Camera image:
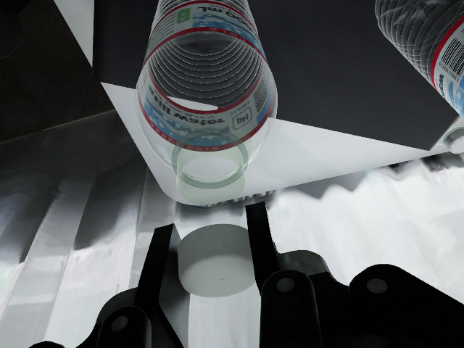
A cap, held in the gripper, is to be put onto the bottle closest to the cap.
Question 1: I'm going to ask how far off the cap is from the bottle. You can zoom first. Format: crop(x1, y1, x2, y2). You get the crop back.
crop(80, 78, 350, 348)
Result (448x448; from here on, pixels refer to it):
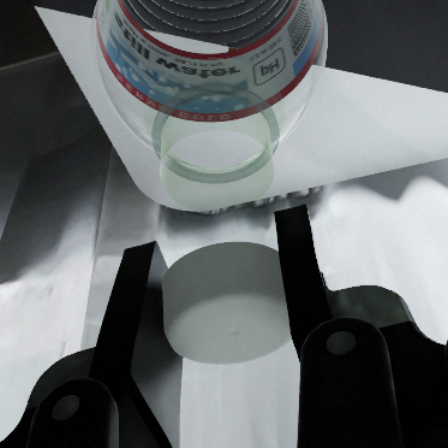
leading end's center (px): (228, 284)
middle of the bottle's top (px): (216, 139)
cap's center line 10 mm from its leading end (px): (233, 327)
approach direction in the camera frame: [-0.07, -0.68, 0.73]
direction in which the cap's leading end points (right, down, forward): [-0.13, -0.68, 0.73]
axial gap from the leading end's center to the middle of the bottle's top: 27 mm
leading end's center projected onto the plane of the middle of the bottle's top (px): (223, 191)

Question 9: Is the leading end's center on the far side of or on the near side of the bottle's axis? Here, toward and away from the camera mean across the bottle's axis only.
far side

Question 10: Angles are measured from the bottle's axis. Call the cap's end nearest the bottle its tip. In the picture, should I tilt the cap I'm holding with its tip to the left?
No

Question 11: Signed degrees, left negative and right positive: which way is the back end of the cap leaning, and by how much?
+3°

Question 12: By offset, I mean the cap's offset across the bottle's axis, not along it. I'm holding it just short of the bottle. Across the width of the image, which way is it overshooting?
To the right.

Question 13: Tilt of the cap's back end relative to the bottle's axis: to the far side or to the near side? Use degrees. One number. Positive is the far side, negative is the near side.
0
